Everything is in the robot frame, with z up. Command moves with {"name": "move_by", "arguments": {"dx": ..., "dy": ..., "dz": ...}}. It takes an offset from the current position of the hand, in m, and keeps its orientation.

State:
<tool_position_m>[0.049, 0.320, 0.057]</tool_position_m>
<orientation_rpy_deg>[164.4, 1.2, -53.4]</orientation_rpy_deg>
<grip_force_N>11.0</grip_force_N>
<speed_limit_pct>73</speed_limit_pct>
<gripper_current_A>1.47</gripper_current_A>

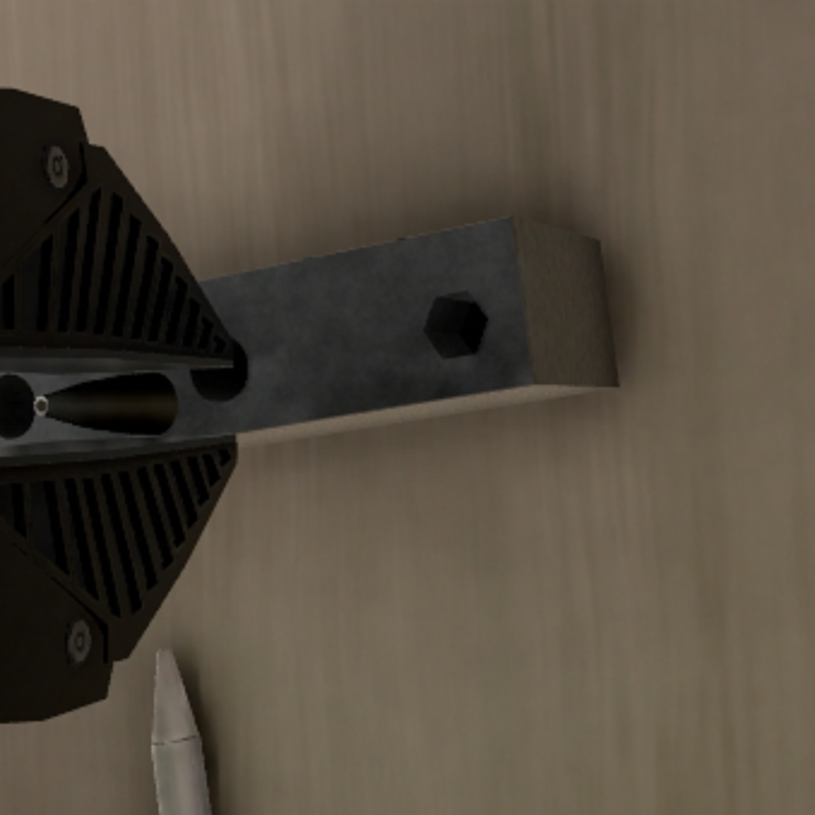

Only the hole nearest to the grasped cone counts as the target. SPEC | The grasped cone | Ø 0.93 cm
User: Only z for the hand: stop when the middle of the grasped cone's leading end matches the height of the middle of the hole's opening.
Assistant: {"name": "move_by", "arguments": {"dx": 0.000, "dy": 0.000, "dz": -0.015}}
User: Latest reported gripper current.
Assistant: 1.47 A
